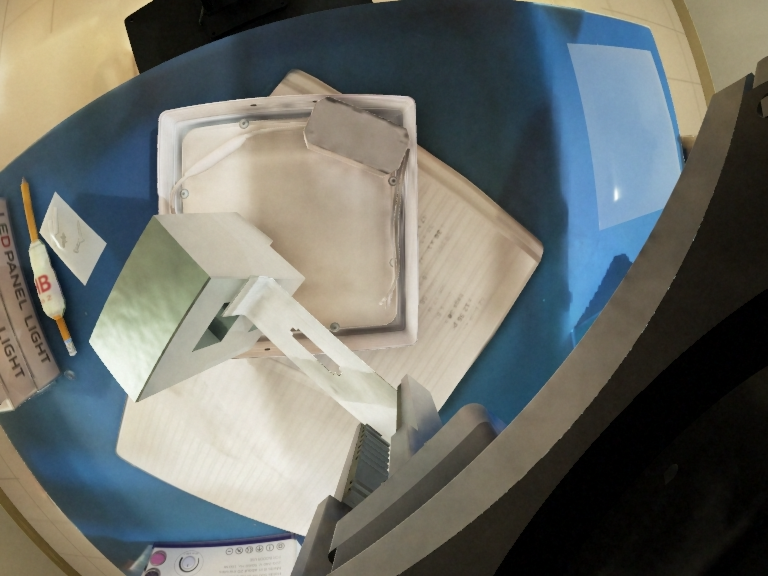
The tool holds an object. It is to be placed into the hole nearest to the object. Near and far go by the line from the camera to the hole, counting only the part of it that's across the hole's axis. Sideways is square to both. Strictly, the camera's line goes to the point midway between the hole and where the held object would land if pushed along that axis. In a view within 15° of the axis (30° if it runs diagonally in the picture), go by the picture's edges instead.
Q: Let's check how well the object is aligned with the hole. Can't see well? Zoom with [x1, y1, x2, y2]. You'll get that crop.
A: [130, 140, 410, 420]
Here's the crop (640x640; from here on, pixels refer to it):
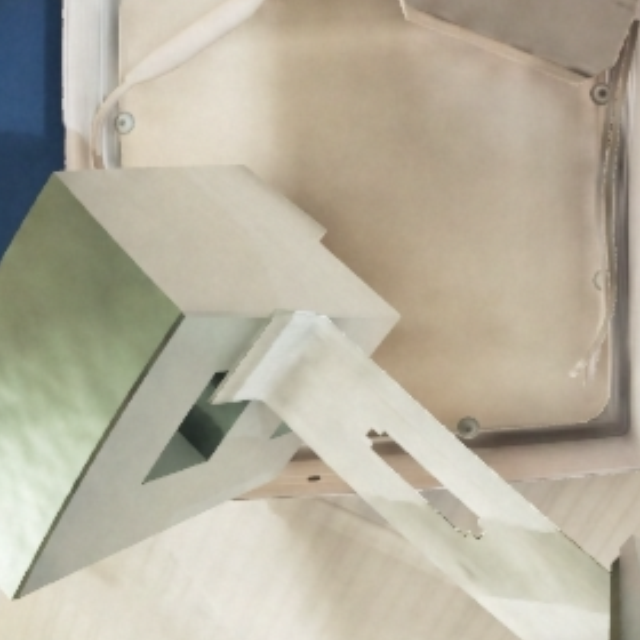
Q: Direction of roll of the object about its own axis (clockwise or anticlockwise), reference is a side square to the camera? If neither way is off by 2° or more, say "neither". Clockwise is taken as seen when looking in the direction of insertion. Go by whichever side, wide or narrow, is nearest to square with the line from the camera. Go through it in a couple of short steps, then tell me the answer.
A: Across its leading end, its midline runs from x=235, y=397 to x=299, y=310
Square to the camera, that would run from x=227, y=396 to x=306, y=314
So it's rolled about 20° anticlockwise
Answer: Anticlockwise
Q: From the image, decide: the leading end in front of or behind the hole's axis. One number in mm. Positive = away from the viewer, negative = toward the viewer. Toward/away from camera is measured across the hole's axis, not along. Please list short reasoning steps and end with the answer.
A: Leading end at x=266, y=355, hole at x=211, y=421
Gap along the axis ≈ 1.2 mm
Pushed straight in, it lands at x=261, y=350
Its miss has a component of 11.1 px toward the viewer
Scale that way ≈ 1.81 px/mm
Offset = 11.1 / 1.81 = 6.1 mm
Answer: -6.1
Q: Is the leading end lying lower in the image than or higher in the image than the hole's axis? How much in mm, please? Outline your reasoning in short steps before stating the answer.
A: Leading end at x=266, y=355, hole at x=211, y=421
Gap along the axis ≈ 1.2 mm
Pushed straight in, it lands at x=261, y=350
Its miss has a component of 86.4 px toward the top of the picture
Scale that way ≈ 5.88 px/mm
Offset = 86.4 / 5.88 = 14.7 mm
Answer: Higher, 14.7 mm
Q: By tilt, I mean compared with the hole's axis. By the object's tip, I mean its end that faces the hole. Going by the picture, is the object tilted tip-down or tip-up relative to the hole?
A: tip-up
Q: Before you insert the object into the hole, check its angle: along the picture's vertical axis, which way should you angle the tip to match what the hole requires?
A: Down
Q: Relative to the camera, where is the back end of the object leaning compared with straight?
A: Toward the camera
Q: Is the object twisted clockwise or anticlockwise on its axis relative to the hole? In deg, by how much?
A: Anticlockwise, 1°
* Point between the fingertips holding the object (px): x=601, y=619
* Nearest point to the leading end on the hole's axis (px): x=215, y=426
